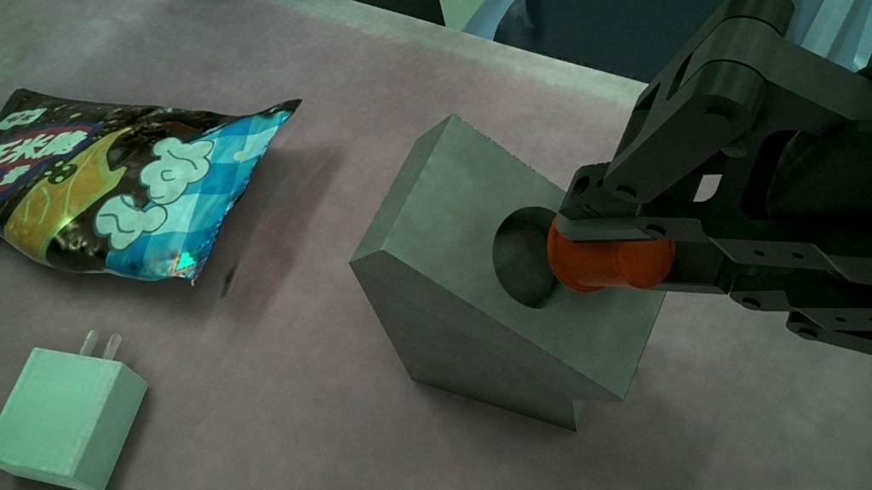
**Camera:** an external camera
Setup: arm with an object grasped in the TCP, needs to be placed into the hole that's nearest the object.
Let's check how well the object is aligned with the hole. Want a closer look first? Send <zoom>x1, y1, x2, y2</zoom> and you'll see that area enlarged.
<zoom>400, 80, 700, 380</zoom>
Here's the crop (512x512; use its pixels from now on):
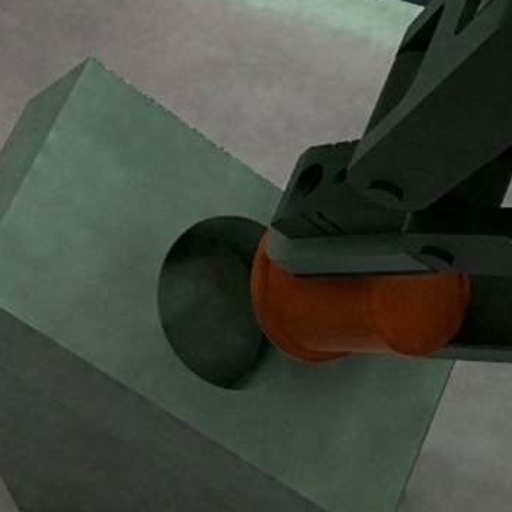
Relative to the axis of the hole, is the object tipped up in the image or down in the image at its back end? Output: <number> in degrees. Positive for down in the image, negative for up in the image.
+14
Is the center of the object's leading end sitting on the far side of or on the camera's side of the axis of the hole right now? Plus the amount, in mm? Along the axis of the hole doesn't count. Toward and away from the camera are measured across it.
far side, 15 mm
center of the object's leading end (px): (318, 279)
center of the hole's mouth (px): (236, 302)
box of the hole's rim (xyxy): [157, 215, 310, 390]
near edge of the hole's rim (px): (160, 322)
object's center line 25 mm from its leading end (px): (407, 292)
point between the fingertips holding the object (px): (379, 256)
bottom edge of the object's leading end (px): (328, 359)
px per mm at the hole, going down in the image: 5.4
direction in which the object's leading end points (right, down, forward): [-0.44, -0.08, 0.89]
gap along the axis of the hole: 5 mm
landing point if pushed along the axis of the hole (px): (302, 284)
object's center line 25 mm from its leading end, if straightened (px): (401, 257)
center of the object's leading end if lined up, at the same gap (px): (251, 298)
